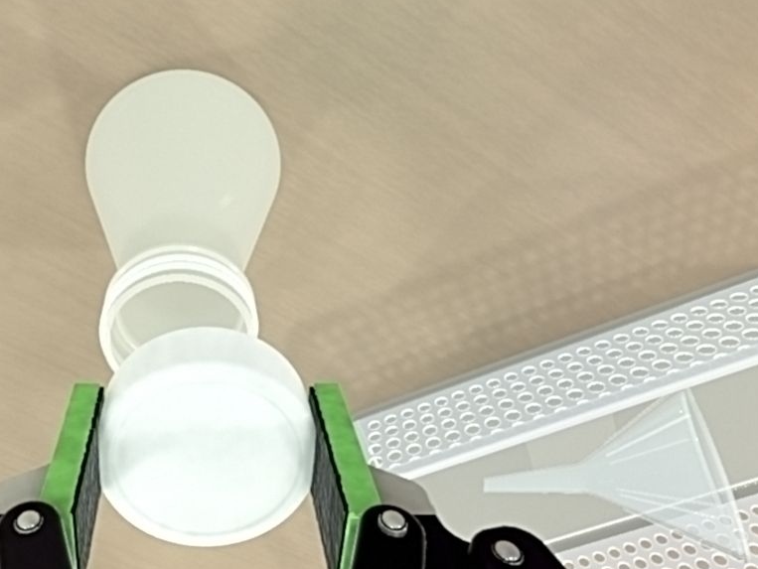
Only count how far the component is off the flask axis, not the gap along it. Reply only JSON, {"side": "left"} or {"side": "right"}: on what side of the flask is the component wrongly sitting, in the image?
{"side": "right"}
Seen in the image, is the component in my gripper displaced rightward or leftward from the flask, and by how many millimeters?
Rightward, 6.9 mm
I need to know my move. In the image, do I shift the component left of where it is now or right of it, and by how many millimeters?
Left of it, 6.9 mm
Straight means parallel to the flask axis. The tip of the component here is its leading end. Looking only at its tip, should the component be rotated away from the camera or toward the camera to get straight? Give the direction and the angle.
Toward the camera, 5°
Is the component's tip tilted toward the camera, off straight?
No.
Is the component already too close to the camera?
No
